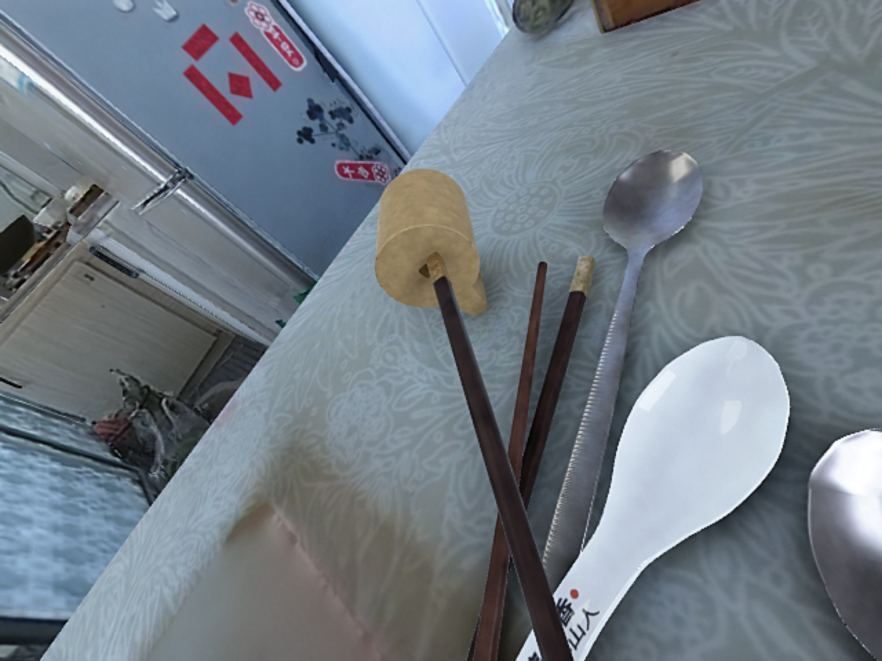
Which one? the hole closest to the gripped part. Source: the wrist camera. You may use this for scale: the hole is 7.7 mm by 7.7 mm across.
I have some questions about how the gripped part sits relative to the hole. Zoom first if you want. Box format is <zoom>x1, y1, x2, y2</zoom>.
<zoom>380, 180, 520, 320</zoom>
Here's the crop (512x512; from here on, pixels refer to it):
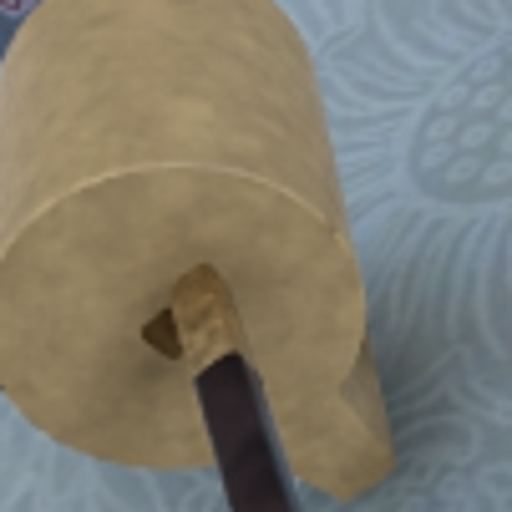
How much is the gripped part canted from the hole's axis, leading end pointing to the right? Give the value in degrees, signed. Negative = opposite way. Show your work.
Leading end at (198, 288)
30 mm back along its center line: (239, 420)
If it were straight, that would be at (213, 444)
The difference has a component of 27.4 px to the right
At about 8.61 px/mm, that's 27.4 / 8.61 = 3.2 mm
Its tail end leans asin(3.2 / 30) = 6° that way, so its leading end points to the left
Answer: -6
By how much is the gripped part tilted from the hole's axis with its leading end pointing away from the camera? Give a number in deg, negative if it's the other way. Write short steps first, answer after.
If it were straight, the gripped part would be seen about 37° from end-on
It's seen about 32° from end-on
Its tail end leans 37 - 32 = 5° nearer to the camera, so its leading end points further from the camera
Answer: +5
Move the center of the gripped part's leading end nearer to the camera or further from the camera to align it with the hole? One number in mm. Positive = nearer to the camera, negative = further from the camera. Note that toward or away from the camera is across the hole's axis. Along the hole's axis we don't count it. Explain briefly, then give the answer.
Leading end at (198, 288), hole at (174, 332)
Gap along the axis ≈ 2.5 mm
Pushed straight in, it lands at (197, 276)
Its miss has a component of 53.7 px nearer to the camera
Scale that way ≈ 6.01 px/mm
Offset = 53.7 / 6.01 = 8.9 mm
Answer: -8.9
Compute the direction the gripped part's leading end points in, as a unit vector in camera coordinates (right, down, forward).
[-0.17, -0.64, 0.75]
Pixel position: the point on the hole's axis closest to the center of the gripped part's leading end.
(175, 344)
